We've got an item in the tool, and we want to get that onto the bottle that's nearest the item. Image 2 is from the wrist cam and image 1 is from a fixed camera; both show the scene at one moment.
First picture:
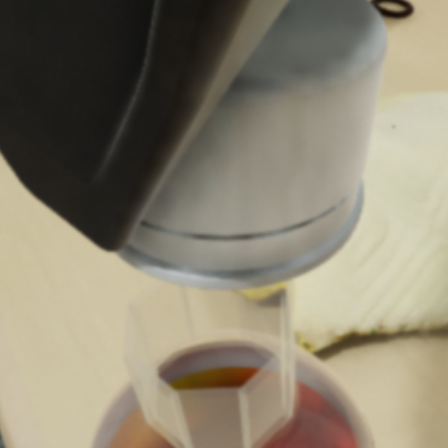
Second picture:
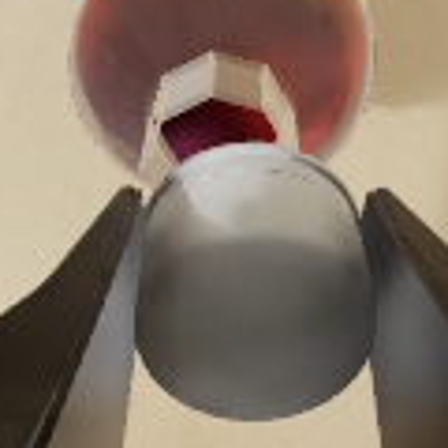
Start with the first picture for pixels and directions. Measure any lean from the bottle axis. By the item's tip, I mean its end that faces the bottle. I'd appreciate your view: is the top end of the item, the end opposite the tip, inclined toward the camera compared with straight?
Yes

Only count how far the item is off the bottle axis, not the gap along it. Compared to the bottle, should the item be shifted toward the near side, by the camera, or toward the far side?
Toward the near side, 2.7 mm.

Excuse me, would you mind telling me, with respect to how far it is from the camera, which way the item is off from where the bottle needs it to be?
Too far from the camera

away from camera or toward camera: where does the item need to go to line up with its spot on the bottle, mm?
toward camera, 2.7 mm

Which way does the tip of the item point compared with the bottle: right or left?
Left

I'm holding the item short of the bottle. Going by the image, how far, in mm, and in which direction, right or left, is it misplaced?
4.9 mm, right

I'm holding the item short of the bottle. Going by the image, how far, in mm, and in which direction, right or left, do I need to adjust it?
4.9 mm, left

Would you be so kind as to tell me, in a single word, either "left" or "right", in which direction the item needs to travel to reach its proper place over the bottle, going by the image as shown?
left
